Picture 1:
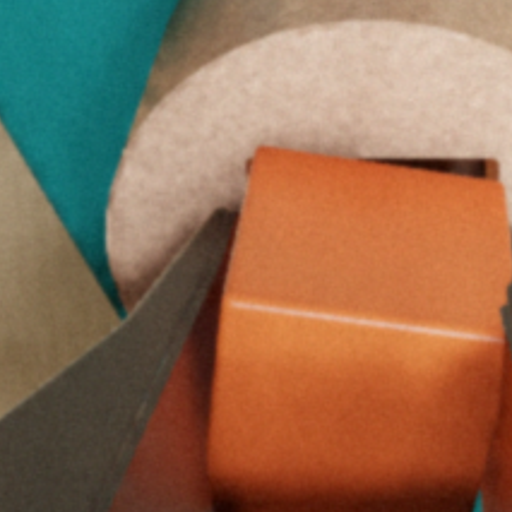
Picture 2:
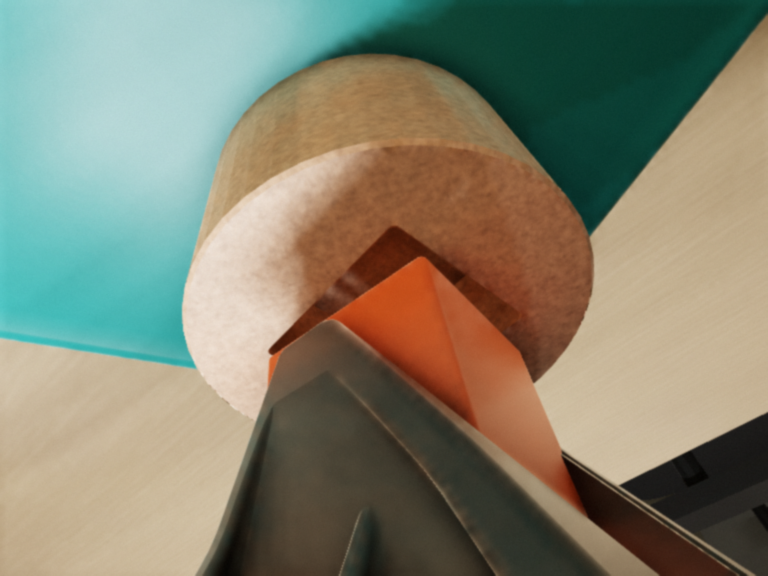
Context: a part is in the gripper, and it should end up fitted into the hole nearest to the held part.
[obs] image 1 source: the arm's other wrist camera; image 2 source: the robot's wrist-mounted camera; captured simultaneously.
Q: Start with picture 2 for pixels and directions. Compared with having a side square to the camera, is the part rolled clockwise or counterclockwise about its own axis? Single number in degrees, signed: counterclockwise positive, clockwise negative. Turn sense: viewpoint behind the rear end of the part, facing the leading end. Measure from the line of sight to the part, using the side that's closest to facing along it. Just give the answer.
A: 30
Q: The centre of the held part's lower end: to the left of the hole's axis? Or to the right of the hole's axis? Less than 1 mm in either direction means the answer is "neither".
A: neither
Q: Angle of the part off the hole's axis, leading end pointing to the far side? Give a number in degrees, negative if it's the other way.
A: -2
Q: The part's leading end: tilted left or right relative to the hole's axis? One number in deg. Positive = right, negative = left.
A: 1
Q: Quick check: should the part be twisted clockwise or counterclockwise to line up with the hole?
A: counterclockwise
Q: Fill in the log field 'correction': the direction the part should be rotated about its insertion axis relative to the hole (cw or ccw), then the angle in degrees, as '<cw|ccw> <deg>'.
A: ccw 9
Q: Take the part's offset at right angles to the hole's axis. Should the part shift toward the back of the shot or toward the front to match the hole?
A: Toward the front
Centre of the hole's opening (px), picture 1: [373, 260]
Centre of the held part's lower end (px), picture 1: [362, 262]
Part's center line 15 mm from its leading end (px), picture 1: [357, 341]
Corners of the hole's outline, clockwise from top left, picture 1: [244, 157], [500, 158], [487, 351], [259, 351]
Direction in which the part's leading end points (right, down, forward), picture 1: [-0.01, -0.53, 0.85]
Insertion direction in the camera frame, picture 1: [-0.03, -0.56, 0.83]
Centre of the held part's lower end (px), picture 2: [398, 353]
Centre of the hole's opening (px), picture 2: [397, 333]
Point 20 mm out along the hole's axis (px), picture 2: [421, 441]
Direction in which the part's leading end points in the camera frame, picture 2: [-0.12, -0.67, 0.73]
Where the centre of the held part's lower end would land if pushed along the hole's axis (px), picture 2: [396, 341]
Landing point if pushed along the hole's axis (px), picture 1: [363, 250]
